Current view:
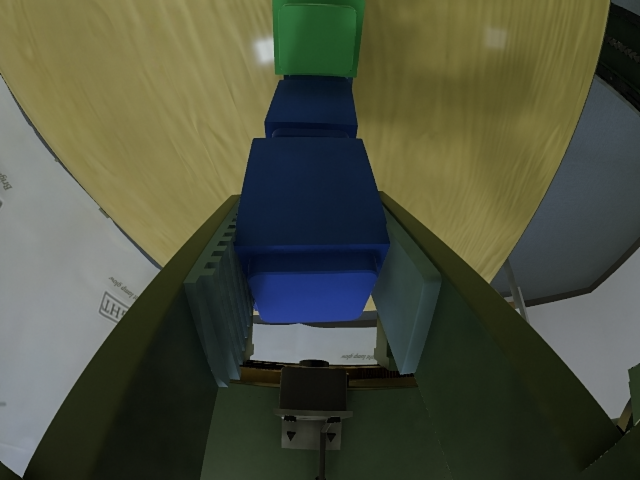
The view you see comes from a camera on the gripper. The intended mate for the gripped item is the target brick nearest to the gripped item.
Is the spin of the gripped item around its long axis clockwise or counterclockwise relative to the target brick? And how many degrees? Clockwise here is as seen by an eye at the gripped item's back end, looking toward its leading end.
Clockwise, 1°
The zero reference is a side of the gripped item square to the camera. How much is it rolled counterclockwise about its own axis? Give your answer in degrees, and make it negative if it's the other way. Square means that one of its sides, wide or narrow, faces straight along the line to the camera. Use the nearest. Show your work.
Across its leading end, its midline runs from [257, 179] to [355, 178]
Square to the camera, that would run from [257, 181] to [355, 177]
So it's rolled about 3° clockwise
Answer: -3
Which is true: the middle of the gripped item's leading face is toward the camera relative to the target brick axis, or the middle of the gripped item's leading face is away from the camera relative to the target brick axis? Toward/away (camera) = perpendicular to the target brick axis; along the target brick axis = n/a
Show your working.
Leading end at [306, 178], target brick at [309, 166]
Gap along the axis ≈ 10.6 mm
Pushed straight on, it lands at [308, 158]
Its miss has a component of 8.5 px toward the camera
Scale that way ≈ 2.16 px/mm
Offset = 8.5 / 2.16 = 3.9 mm
Answer: Toward
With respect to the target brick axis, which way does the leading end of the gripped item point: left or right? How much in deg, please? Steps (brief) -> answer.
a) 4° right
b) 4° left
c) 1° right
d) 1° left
Leading end at [306, 178]
30 mm back along its center line: [309, 255]
If it were straight, that would be at [300, 257]
The difference has a component of 9.0 px right
At about 3.89 px/mm, that's 9.0 / 3.89 = 2.3 mm
Its back end leans asin(2.3 / 30) = 4° that way, so its leading end points left
Answer: b
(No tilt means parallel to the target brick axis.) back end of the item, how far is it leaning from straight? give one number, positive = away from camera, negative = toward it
-2°
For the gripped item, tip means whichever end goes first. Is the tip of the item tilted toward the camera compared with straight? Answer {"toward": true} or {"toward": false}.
{"toward": false}
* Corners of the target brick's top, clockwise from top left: [269, 135], [351, 138], [342, 194], [274, 191]
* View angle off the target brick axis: 40°
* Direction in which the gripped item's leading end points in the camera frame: [-0.06, -0.79, 0.60]
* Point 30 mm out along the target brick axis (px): [304, 233]
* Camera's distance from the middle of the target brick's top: 10.3 cm
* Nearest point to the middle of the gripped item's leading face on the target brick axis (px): [307, 187]
